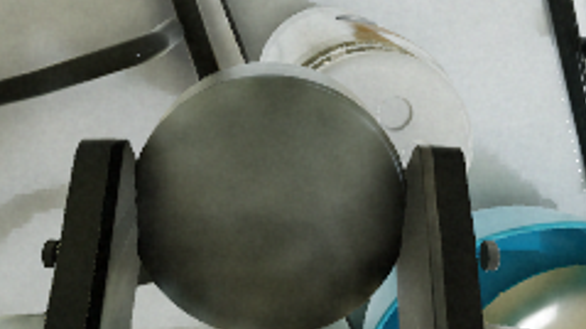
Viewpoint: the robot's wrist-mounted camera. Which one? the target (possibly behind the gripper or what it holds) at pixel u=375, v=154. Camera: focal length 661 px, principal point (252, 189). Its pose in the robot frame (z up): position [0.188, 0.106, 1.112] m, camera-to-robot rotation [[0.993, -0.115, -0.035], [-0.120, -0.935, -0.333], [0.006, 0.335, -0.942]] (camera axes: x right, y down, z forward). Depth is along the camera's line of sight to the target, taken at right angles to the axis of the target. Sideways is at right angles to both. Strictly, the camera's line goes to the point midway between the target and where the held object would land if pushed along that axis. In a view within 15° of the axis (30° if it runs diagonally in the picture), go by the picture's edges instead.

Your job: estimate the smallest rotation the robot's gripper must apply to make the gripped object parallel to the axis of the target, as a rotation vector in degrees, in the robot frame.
[0, 1, 0]

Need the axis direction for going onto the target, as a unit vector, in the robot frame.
[0.00, 0.00, -1.00]

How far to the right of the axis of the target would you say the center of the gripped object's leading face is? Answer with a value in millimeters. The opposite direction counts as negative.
-20.8

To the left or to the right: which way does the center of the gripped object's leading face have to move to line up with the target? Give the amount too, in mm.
20.8 mm right

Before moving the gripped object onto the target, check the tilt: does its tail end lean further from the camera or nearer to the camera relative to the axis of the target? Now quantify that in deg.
0°
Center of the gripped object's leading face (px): (267, 188)
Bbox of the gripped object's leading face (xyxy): [141, 61, 394, 300]
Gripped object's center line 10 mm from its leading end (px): (268, 208)
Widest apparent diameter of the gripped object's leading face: 252 px
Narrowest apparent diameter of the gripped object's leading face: 238 px
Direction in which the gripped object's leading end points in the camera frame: [0.01, -0.33, 0.94]
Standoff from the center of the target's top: 12.7 mm
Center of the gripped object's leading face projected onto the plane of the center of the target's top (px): (266, 166)
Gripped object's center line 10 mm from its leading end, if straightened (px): (269, 208)
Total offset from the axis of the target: 21.4 mm
